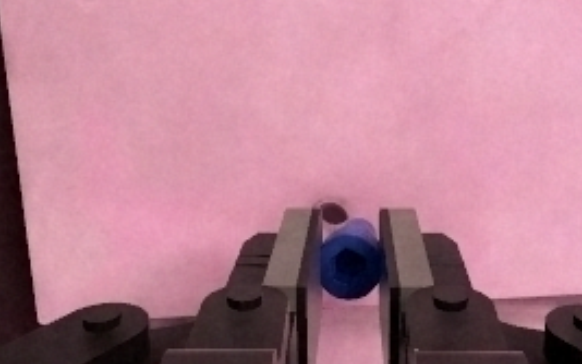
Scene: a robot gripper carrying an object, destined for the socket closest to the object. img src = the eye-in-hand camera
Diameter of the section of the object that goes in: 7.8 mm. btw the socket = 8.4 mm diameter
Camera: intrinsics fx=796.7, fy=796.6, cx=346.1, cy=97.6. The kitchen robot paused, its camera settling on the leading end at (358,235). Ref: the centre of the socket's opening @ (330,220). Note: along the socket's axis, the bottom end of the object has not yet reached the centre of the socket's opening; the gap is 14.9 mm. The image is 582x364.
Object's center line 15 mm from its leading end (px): (353,252)
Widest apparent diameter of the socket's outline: 36 px
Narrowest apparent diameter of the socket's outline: 34 px
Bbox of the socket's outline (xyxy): [312, 203, 347, 238]
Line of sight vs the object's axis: 13.4°
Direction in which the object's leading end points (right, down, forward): [0.09, -0.05, 0.99]
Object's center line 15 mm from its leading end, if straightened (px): (354,256)
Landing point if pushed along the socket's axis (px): (362,218)
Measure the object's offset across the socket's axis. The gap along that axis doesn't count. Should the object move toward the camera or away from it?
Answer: away
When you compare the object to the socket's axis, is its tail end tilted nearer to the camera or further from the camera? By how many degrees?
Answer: 2.6° nearer
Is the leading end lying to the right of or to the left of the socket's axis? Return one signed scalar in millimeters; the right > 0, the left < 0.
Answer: 7
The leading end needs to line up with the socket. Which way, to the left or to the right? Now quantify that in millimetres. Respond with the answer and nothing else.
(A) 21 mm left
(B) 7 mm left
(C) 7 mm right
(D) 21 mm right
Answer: B
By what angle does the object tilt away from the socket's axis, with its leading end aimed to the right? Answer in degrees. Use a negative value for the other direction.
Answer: 1.3
